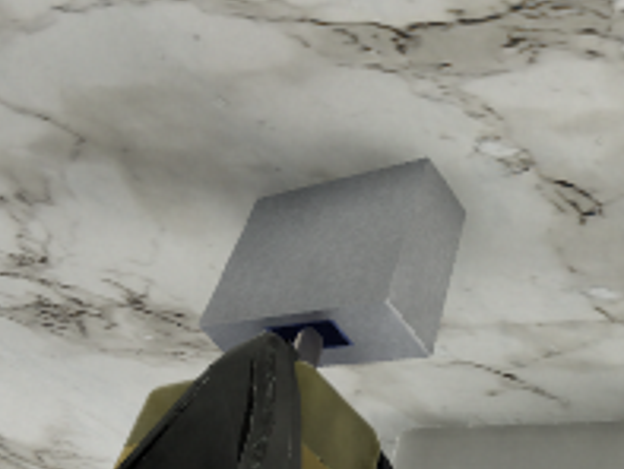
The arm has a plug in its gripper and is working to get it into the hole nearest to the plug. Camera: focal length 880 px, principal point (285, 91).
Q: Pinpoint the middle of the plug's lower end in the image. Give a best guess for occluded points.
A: (289, 337)
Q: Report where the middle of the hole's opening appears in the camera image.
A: (308, 336)
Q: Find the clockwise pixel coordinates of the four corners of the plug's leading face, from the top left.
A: (254, 335), (308, 322), (325, 339), (271, 351)
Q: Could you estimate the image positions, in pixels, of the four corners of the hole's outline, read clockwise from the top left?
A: (268, 328), (329, 320), (350, 344), (288, 351)
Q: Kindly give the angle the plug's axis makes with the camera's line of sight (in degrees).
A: 57 deg
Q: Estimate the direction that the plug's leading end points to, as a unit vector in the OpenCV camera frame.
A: [0.30, -0.62, 0.73]
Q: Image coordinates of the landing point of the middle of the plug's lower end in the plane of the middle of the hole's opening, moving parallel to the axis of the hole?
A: (291, 330)
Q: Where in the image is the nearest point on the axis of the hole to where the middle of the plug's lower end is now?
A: (306, 343)
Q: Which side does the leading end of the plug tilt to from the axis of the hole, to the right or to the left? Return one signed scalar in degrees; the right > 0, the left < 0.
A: -1
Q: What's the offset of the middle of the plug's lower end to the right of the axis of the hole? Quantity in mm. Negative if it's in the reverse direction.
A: -3
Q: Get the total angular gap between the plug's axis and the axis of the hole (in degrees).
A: 2 deg
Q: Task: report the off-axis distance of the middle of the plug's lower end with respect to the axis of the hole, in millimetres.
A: 3 mm
